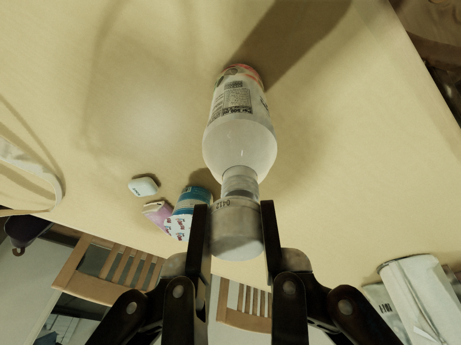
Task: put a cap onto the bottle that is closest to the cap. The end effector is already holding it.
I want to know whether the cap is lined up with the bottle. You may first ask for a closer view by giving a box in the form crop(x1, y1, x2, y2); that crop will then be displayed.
crop(170, 140, 300, 270)
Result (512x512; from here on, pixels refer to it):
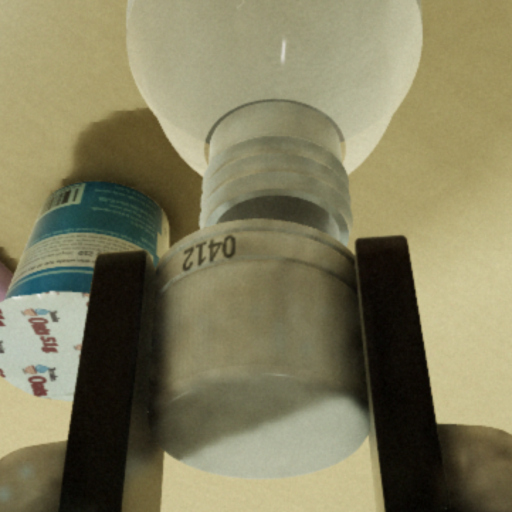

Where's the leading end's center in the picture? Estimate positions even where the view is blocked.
[258, 287]

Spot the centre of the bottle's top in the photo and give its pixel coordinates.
[276, 237]

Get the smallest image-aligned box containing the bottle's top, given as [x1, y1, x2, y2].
[203, 188, 349, 281]

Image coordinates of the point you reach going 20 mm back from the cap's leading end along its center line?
[259, 409]

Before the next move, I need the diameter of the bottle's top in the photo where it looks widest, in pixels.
145 px

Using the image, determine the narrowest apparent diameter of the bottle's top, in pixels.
93 px

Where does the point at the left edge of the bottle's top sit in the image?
[202, 237]

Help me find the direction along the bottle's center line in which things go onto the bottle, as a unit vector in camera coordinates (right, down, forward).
[0.02, -0.68, 0.73]

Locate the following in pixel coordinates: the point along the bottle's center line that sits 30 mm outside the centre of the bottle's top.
[278, 399]

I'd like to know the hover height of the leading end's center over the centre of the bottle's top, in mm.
15.2 mm

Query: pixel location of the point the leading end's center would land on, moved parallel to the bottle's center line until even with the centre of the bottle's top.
[259, 211]

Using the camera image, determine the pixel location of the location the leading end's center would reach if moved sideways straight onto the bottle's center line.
[277, 312]

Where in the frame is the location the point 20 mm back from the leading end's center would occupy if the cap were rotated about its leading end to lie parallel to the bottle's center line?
[257, 409]

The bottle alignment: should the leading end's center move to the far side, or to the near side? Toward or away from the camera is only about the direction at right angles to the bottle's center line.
Far side

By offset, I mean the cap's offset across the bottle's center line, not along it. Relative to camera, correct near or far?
Far

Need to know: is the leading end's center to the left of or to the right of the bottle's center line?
Left
